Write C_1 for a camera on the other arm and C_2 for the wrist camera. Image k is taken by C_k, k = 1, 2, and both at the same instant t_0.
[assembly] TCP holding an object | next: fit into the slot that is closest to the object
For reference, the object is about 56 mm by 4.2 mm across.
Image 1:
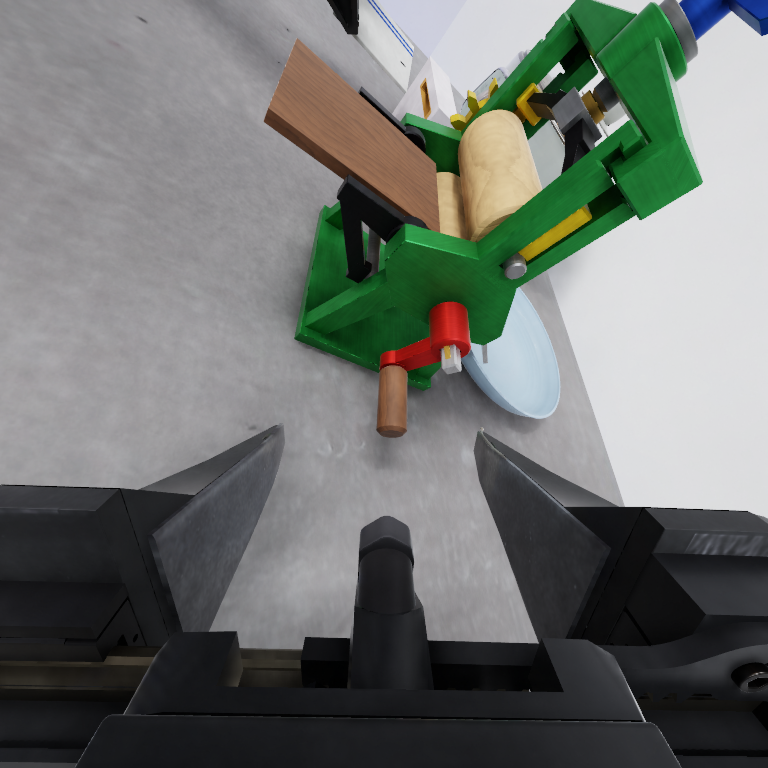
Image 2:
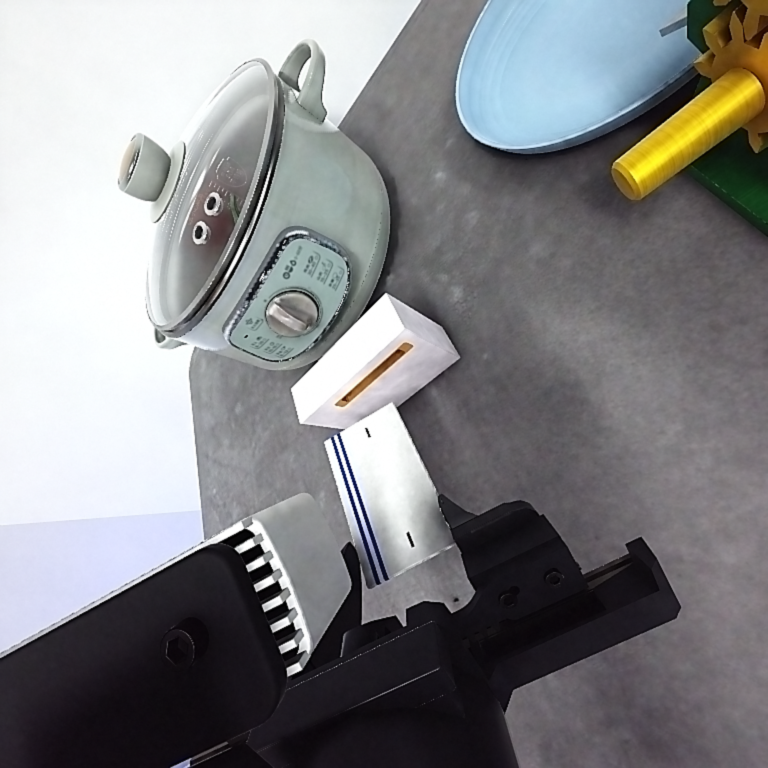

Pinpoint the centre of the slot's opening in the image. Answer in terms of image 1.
(425, 98)
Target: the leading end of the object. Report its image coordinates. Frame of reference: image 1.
(409, 71)
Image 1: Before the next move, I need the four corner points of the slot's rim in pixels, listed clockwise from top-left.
(425, 80), (430, 109), (424, 117), (420, 88)
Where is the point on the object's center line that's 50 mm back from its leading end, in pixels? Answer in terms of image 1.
(376, 30)
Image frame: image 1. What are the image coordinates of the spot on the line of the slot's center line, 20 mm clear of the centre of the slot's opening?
(412, 85)
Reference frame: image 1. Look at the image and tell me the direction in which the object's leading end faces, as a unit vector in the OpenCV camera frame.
[0.73, 0.17, 0.66]
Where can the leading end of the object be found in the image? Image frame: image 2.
(358, 422)
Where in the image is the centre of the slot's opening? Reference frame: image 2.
(371, 377)
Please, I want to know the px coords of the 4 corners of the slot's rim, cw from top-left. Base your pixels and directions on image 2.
(340, 400), (398, 348), (406, 352), (348, 402)
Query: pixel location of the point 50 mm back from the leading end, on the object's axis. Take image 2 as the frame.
(383, 487)
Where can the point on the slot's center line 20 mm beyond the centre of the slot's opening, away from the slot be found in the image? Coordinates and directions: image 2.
(381, 400)
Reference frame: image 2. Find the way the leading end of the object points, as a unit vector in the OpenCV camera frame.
[-0.35, -0.72, 0.61]
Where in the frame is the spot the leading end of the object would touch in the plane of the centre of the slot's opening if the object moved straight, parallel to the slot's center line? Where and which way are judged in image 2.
(349, 396)
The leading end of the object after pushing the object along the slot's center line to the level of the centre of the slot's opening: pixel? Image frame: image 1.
(424, 86)
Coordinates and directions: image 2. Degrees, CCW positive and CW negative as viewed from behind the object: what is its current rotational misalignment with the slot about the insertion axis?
-21°
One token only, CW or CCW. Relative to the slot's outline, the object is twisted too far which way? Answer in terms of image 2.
CW
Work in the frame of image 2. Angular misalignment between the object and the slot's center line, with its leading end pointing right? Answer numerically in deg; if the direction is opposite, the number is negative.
-1
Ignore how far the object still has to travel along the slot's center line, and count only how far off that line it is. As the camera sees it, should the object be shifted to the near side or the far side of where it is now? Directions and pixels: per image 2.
the near side
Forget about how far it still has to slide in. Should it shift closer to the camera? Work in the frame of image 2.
Yes
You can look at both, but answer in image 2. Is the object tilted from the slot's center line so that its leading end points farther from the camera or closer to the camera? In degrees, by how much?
Farther, 7°
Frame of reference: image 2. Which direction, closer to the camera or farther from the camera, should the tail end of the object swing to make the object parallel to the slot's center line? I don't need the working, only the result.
Farther
